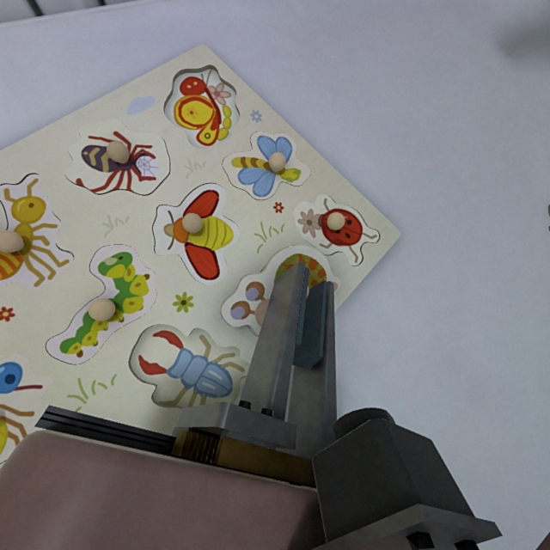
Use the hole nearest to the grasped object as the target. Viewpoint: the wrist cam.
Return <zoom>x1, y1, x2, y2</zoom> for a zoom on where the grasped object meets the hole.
<zoom>190, 210, 390, 410</zoom>
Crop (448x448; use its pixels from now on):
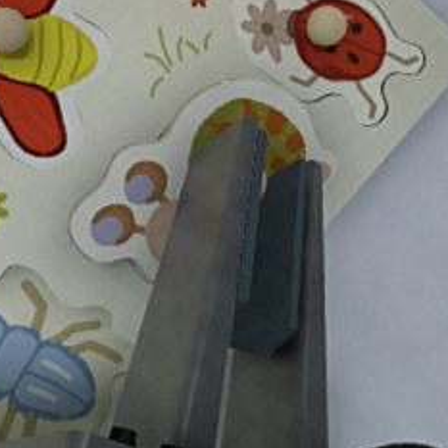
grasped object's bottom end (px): [208, 190]
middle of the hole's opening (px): [196, 202]
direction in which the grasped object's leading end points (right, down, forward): [-0.34, -0.15, 0.93]
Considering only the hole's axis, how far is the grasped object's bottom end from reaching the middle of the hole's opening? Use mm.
Hard to tell from nearly end-on: roughly 14 to 31 mm. A side view would help.
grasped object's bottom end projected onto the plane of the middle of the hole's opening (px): [196, 198]
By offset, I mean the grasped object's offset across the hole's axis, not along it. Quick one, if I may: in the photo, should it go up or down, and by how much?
Down, 1.3 mm
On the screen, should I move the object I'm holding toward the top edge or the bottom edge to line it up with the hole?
bottom
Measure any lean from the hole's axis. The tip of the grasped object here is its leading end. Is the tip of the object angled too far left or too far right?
Too far left
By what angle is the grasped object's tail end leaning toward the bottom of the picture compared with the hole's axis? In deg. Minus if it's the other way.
21
